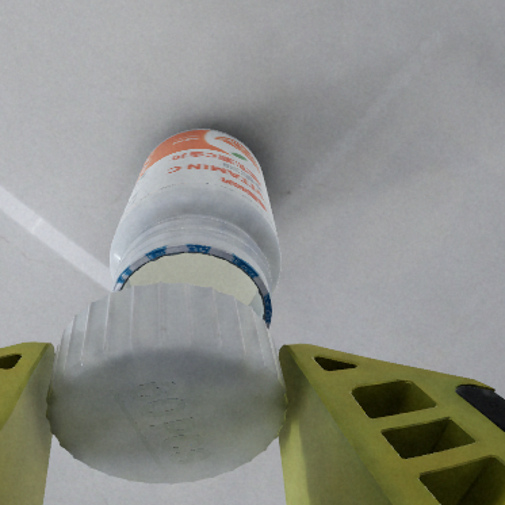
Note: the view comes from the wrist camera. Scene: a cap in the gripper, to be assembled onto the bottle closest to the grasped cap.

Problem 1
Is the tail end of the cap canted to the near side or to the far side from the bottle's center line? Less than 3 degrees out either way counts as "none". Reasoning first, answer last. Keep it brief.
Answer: Leading end at (166, 366)
10 mm back along its center line: (167, 405)
If it were straight, that would be at (160, 402)
The difference has a component of 2.5 px to the far side
At about 3.75 px/mm, that's 2.5 / 3.75 = 0.7 mm
Its tail end leans asin(0.7 / 10) = 4° that way, so its leading end points to the near side
Answer: far side
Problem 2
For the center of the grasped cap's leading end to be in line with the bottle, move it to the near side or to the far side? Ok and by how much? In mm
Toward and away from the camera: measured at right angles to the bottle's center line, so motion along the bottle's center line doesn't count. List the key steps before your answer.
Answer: Leading end at (166, 366), bottle at (190, 316)
Gap along the axis ≈ 16.0 mm
Pushed straight on, it lands at (173, 317)
Its miss has a component of 3.2 px to the far side
Scale that way ≈ 3.64 px/mm
Offset = 3.2 / 3.64 = 0.9 mm
Answer: near side, 0.9 mm
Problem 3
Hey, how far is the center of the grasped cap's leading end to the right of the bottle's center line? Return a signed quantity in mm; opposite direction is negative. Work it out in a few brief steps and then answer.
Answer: Leading end at (166, 366), bottle at (190, 316)
Gap along the axis ≈ 16.0 mm
Pushed straight on, it lands at (173, 317)
Its miss has a component of 16.6 px left
Scale that way ≈ 4.61 px/mm
Offset = 16.6 / 4.61 = 3.6 mm
Answer: -3.6
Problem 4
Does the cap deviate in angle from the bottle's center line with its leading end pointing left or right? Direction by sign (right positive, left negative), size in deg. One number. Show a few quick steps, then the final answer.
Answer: Leading end at (166, 366)
10 mm back along its center line: (167, 405)
If it were straight, that would be at (160, 402)
The difference has a component of 6.9 px right
At about 5.68 px/mm, that's 6.9 / 5.68 = 1.2 mm
Its tail end leans asin(1.2 / 10) = 7° that way, so its leading end points left
Answer: -7
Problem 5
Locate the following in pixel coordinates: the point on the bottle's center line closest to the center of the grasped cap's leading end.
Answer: (185, 365)
